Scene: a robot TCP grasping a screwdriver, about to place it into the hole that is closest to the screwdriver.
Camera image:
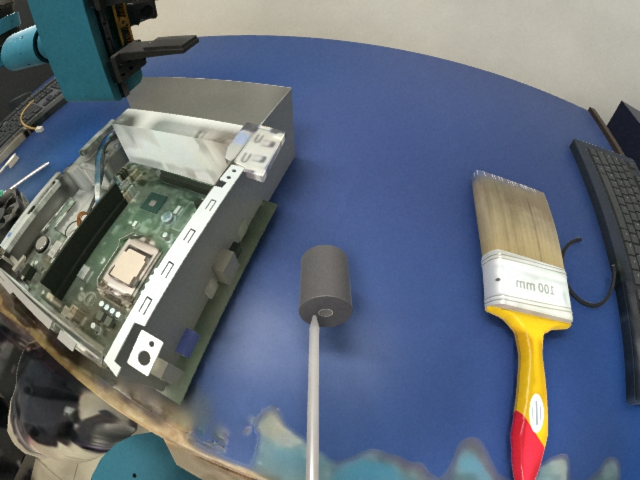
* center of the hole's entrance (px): (325, 312)
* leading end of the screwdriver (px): (314, 315)
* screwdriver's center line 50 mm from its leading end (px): (312, 382)
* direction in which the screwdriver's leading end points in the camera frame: [0.01, -0.58, 0.81]
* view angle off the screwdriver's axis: 49°
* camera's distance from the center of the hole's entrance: 21.4 cm
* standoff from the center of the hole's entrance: 2.9 mm
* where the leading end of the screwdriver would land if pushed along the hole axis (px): (314, 312)
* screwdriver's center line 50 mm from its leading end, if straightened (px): (314, 385)

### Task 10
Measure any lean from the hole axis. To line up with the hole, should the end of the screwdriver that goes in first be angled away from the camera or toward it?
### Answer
toward

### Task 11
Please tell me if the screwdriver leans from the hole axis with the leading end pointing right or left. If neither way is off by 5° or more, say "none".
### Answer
none
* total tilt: 6°
